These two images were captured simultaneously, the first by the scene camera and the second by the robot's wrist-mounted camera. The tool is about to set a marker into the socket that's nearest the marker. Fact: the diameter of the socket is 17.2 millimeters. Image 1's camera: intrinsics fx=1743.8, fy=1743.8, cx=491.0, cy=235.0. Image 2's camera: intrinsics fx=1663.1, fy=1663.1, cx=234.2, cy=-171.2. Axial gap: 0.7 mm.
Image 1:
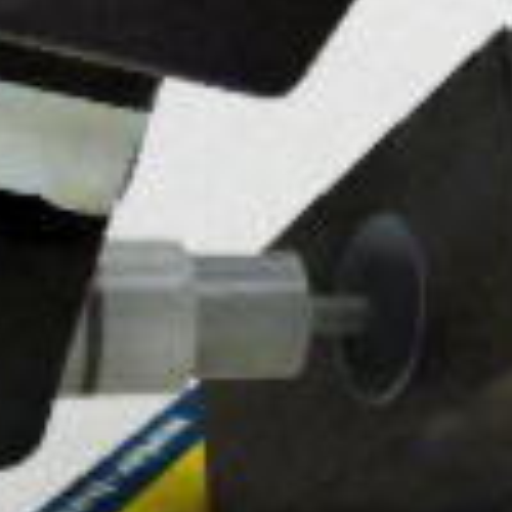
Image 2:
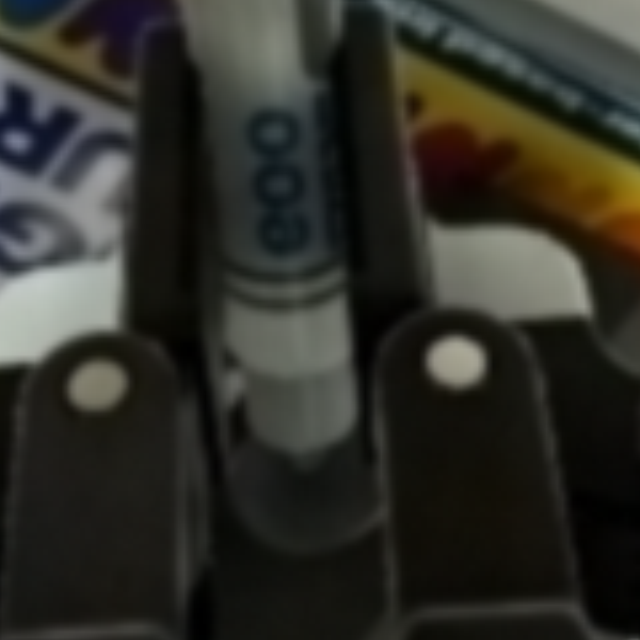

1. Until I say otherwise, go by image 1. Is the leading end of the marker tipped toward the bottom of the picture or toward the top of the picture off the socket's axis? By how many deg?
5° up

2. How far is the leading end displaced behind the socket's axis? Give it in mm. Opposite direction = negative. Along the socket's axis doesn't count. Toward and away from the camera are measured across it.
-0.2

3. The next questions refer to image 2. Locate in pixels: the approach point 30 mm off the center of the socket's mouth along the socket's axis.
[258, 277]

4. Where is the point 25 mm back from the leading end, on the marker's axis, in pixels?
[288, 277]

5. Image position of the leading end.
[308, 466]

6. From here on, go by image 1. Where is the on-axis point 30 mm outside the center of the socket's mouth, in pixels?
[74, 287]

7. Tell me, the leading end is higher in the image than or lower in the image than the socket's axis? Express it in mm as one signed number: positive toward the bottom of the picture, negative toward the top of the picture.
0.5

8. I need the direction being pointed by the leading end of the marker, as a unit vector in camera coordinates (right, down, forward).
[0.92, 0.00, 0.39]

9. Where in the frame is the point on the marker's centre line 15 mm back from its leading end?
[218, 316]

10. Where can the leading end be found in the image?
[371, 313]

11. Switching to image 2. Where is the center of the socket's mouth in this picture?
[312, 473]

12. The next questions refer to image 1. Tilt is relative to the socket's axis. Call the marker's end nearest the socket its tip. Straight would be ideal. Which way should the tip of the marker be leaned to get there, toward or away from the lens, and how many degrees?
Away from the lens, 9°

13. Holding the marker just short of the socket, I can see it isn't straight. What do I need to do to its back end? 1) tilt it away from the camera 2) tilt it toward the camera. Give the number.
2

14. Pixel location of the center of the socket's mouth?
[377, 308]

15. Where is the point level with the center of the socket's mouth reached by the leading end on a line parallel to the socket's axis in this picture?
[378, 313]

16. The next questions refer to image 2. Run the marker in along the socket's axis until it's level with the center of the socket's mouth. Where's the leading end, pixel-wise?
[309, 470]

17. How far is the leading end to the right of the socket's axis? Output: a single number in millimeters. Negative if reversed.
-0.3

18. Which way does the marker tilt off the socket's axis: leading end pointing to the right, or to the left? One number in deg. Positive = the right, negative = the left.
-7

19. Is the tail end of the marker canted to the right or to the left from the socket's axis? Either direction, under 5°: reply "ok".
Right
